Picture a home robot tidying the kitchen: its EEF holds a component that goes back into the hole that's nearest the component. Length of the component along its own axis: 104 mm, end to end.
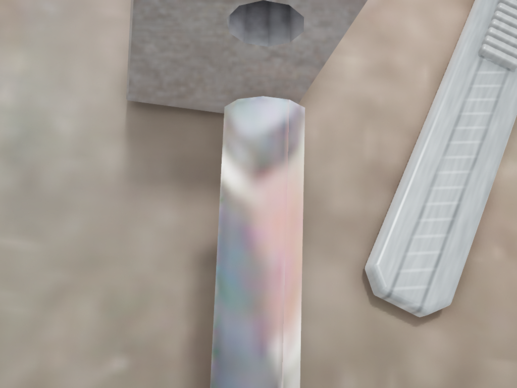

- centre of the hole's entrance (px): [265, 24]
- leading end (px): [265, 111]
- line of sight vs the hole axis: 55°
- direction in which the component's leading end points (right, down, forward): [0.04, -0.97, 0.23]
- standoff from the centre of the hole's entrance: 20 mm
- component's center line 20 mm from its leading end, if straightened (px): [261, 222]
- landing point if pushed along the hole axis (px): [268, 14]
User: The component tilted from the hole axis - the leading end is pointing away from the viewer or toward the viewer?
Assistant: toward
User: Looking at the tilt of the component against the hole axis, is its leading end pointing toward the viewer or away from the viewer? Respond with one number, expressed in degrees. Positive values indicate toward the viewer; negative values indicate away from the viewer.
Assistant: 5
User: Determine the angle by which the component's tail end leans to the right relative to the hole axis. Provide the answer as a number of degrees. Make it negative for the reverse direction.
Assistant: 0
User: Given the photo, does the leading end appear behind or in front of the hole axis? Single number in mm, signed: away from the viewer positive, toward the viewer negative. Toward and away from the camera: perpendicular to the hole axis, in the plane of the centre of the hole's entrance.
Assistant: -3
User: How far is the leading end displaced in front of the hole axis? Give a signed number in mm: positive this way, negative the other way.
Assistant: 3
